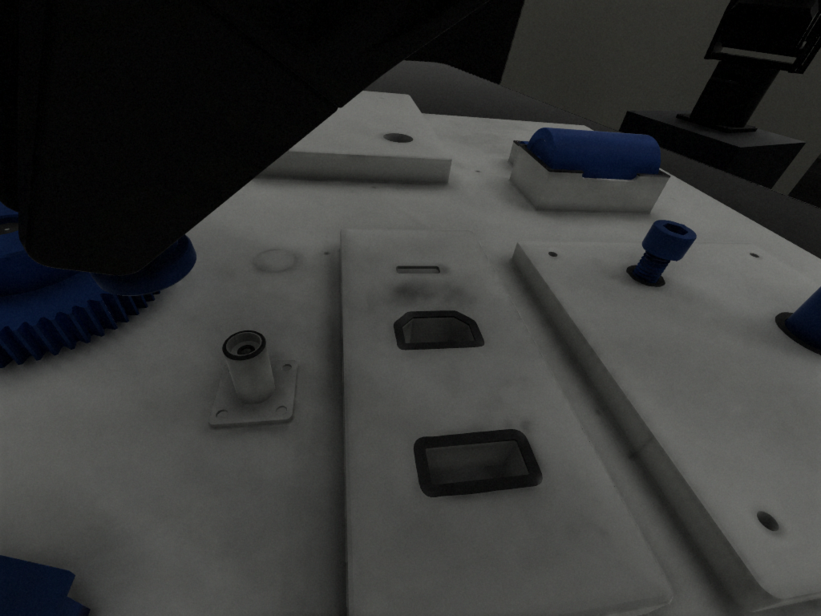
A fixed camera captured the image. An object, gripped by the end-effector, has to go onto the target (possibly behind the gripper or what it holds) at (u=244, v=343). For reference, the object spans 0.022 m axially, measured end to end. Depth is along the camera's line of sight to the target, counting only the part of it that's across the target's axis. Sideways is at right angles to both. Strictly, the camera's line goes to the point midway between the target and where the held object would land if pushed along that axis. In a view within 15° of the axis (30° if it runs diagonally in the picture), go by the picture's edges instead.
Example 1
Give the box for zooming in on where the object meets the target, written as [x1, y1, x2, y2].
[30, 200, 270, 440]
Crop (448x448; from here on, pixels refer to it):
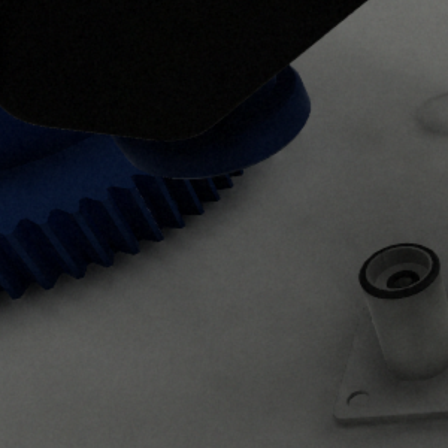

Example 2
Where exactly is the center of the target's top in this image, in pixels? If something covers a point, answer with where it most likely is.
(399, 267)

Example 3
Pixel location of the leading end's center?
(224, 126)

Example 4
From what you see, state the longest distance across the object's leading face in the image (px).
191

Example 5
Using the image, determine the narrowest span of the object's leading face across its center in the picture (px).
93

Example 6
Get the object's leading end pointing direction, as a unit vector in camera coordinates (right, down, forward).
[-0.04, 0.71, 0.71]

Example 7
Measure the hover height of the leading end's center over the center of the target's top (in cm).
2.03

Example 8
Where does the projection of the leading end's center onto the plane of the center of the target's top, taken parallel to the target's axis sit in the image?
(290, 285)

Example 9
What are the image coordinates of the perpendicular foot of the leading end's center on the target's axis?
(358, 114)

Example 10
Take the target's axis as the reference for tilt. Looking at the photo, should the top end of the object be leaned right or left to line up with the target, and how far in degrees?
Right, 5.4°

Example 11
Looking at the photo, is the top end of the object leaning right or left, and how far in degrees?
Left, 5.4°

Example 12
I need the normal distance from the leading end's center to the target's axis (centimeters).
1.07
